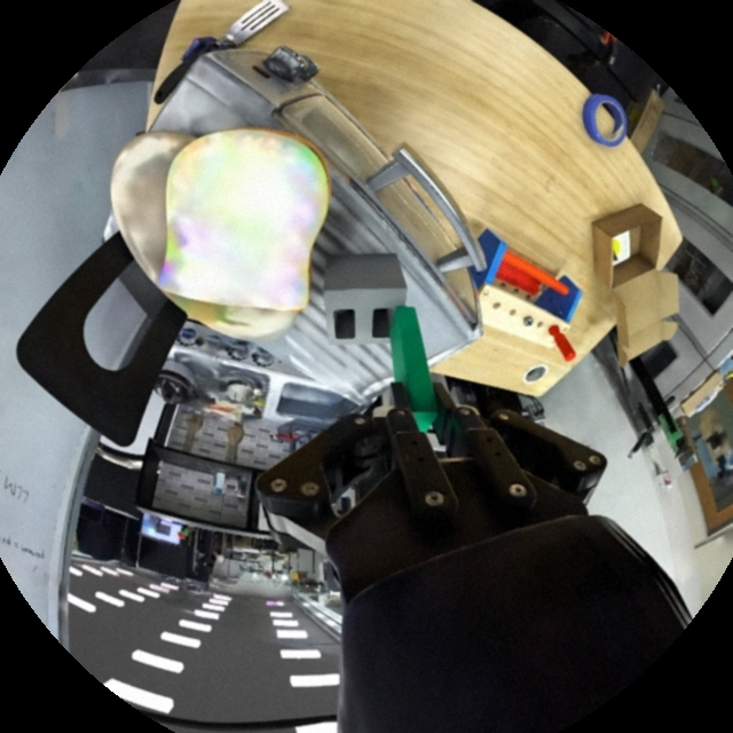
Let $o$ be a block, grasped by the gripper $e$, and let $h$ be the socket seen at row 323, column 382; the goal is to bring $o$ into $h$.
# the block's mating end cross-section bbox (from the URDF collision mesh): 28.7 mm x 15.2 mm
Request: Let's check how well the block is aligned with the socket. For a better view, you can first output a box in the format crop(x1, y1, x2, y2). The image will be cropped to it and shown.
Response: crop(330, 260, 500, 430)
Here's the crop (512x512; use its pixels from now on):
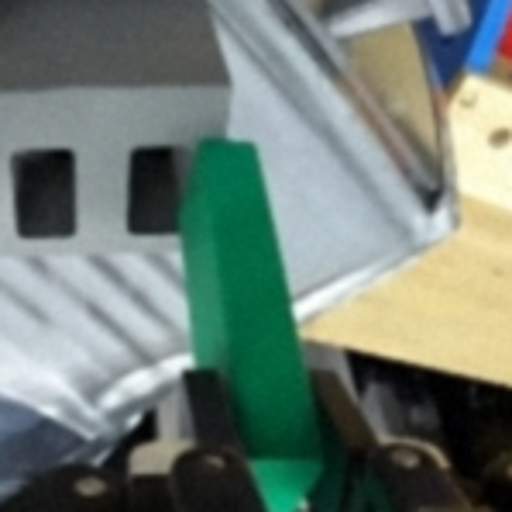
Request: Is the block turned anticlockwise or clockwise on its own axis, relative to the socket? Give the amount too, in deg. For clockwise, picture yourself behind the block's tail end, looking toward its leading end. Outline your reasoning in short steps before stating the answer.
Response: Across its leading end, its midline runs from (187, 180) to (245, 186)
Matched to the socket, that would run from (186, 183) to (245, 183)
So it's rolled about 7° clockwise
Answer: 7° clockwise
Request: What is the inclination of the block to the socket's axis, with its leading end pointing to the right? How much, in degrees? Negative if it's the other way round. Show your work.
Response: Leading end at (216, 183)
50 mm back along its center line: (241, 337)
If it were straight, that would be at (249, 335)
The difference has a component of 8.7 px to the left
At about 4.67 px/mm, that's 8.7 / 4.67 = 1.9 mm
Its tail end leans asin(1.9 / 50) = 2° that way, so its leading end points to the right
Answer: 2
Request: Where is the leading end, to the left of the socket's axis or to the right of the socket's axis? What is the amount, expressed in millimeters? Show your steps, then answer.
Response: Leading end at (216, 183), socket at (159, 192)
Gap along the axis ≈ 0.9 mm
Pushed straight in, it lands at (215, 181)
Its miss has a component of 57.7 px to the right
Scale that way ≈ 3.92 px/mm
Offset = 57.7 / 3.92 = 14.7 mm
Answer: 14.7 mm right
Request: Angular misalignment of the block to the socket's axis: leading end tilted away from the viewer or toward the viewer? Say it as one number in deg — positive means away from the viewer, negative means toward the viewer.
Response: 0
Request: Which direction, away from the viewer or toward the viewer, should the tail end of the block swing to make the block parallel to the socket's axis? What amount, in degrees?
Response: 0°
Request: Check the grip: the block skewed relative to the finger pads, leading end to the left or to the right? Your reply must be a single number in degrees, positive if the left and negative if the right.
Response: 1
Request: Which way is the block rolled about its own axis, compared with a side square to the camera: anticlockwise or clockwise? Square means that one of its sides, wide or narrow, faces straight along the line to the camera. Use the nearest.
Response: Clockwise
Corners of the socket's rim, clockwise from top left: (129, 147), (194, 146), (185, 234), (126, 235)
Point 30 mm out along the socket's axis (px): (172, 277)
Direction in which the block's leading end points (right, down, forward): [-0.02, -0.76, 0.65]
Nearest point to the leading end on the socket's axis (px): (159, 194)
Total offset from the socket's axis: 14.7 mm
